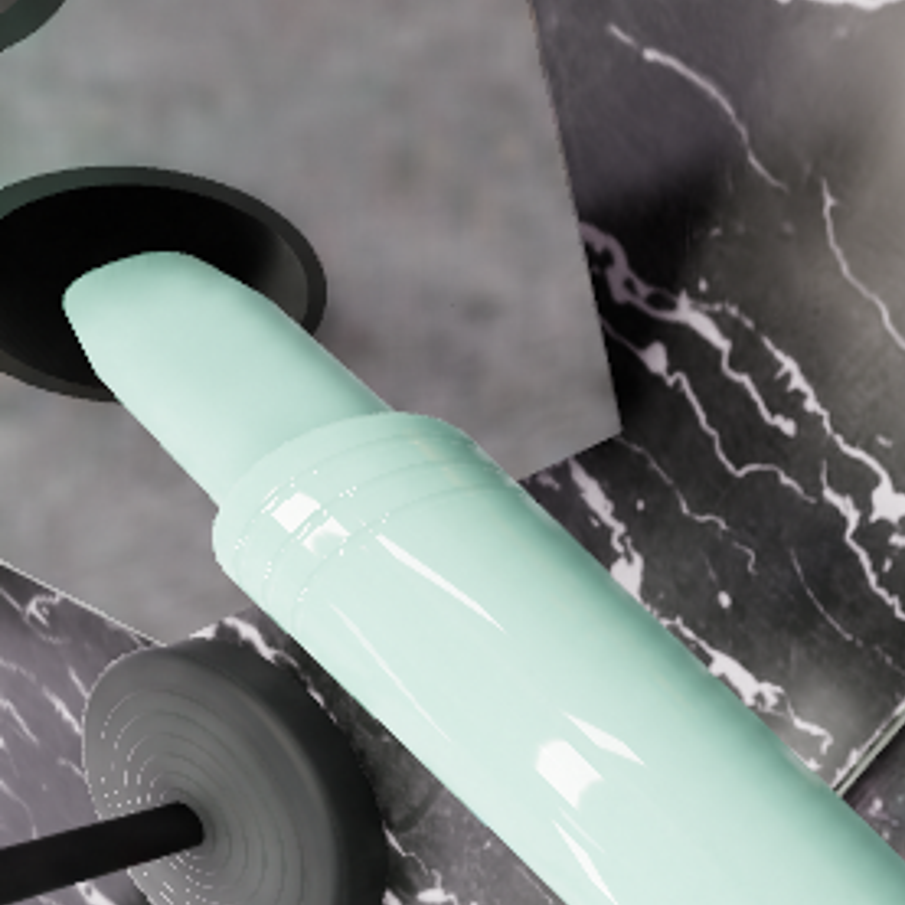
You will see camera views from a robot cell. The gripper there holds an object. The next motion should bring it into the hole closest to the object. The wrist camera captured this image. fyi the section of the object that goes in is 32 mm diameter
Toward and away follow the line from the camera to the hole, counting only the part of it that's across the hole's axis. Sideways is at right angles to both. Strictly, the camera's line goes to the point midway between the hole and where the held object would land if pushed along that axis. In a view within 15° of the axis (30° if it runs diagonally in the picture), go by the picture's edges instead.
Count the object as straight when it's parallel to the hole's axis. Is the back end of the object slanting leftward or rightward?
It slants rightward.
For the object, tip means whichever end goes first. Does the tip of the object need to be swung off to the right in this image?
Yes.
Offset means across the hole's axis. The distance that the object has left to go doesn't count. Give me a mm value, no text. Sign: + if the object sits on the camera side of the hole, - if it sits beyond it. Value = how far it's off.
6.8
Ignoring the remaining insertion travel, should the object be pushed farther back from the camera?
Yes.
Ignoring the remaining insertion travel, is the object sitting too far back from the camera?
No.
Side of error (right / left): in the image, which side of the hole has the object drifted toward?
Left
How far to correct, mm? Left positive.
-1.0 mm
